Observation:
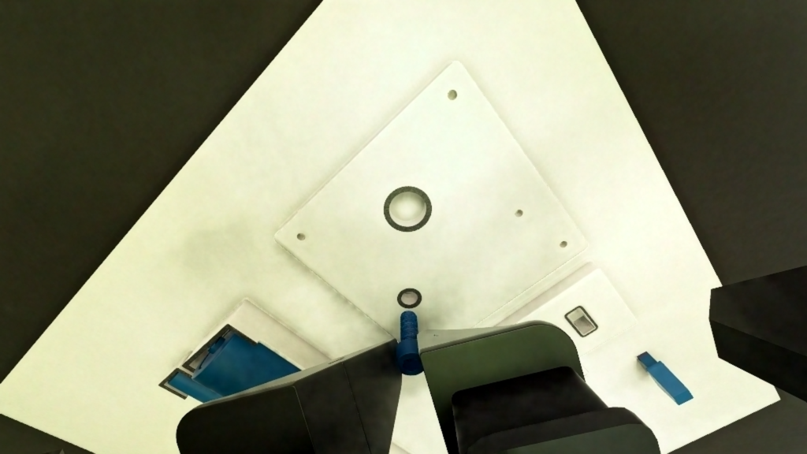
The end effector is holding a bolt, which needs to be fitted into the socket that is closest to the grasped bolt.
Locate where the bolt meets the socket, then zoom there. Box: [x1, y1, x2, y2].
[370, 270, 470, 370]
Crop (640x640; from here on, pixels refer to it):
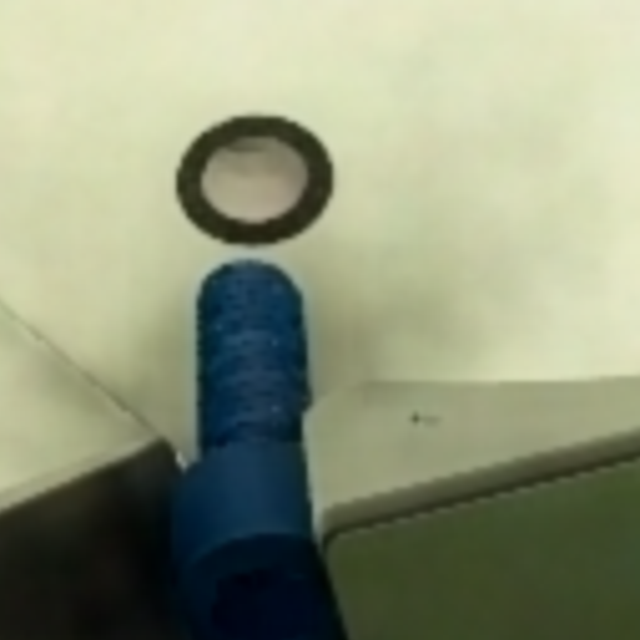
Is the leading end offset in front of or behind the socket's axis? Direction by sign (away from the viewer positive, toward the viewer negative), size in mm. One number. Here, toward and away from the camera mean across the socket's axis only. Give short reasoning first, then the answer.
Leading end at (249,300), socket at (255,181)
Gap along the axis ≈ 9.7 mm
Pushed straight in, it lands at (242,221)
Its miss has a component of 37.9 px away from the viewer
Scale that way ≈ 10.01 px/mm
Offset = 37.9 / 10.01 = 3.8 mm
So: 3.8
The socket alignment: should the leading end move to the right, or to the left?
right
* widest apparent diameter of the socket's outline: 108 px
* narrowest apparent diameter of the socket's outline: 88 px
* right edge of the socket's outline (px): (309,176)
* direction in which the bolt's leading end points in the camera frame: [-0.03, -0.38, 0.92]
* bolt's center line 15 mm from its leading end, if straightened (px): (263,445)
